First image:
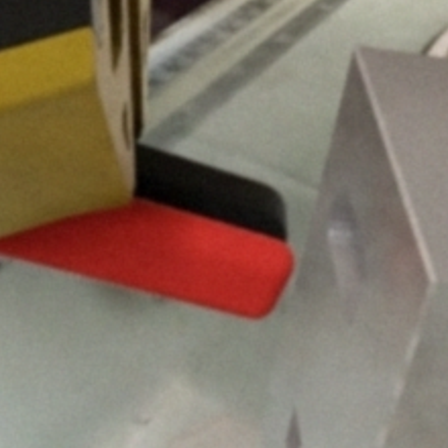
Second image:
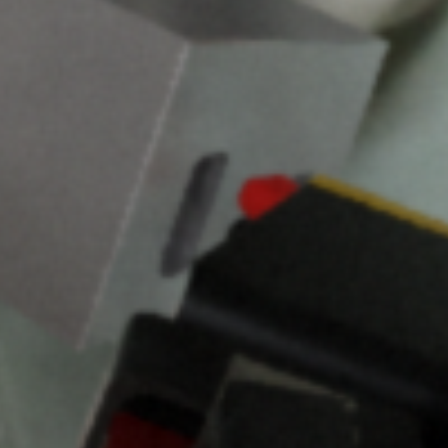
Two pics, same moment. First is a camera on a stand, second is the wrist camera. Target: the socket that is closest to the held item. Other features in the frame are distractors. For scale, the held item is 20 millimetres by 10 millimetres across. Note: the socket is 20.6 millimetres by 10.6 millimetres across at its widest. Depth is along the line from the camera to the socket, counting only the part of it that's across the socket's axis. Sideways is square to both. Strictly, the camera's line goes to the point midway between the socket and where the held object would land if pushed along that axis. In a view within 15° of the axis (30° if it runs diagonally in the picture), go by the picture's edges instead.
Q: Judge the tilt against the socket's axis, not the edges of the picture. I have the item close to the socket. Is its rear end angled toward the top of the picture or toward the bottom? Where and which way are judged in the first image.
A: Top
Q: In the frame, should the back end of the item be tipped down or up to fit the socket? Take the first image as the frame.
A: down
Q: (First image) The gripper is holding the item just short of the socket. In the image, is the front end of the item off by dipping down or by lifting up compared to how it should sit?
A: down
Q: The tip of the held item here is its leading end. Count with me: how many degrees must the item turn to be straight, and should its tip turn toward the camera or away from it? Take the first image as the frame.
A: 2 degrees, toward the camera.
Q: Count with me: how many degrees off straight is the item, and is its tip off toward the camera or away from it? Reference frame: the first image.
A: 2 degrees, away from the camera.
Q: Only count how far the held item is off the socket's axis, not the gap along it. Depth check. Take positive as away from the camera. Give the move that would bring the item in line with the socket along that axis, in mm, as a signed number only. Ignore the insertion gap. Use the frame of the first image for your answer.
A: +3
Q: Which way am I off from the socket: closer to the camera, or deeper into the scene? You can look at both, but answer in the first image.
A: Closer to the camera.
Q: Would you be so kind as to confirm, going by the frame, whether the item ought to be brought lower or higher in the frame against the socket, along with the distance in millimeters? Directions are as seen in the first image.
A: Higher, 1 mm
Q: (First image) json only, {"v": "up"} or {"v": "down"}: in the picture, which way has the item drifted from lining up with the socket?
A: {"v": "down"}
